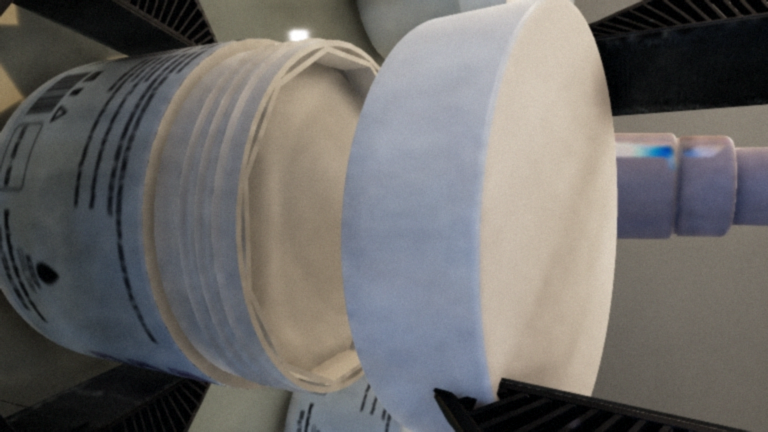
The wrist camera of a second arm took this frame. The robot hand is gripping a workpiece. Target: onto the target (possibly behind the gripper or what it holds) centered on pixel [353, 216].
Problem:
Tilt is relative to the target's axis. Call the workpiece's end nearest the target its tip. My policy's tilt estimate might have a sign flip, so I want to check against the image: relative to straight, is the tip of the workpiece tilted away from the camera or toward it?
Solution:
The tip is tilted away from the camera.

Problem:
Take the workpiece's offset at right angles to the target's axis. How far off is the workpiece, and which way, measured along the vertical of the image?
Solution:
1 mm toward the bottom

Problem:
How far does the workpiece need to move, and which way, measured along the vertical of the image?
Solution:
1 mm toward the top

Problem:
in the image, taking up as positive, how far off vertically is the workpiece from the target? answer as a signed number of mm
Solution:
-1 mm

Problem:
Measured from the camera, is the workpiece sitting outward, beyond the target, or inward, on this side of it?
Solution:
Outward

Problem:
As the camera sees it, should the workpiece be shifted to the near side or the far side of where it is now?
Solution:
the near side
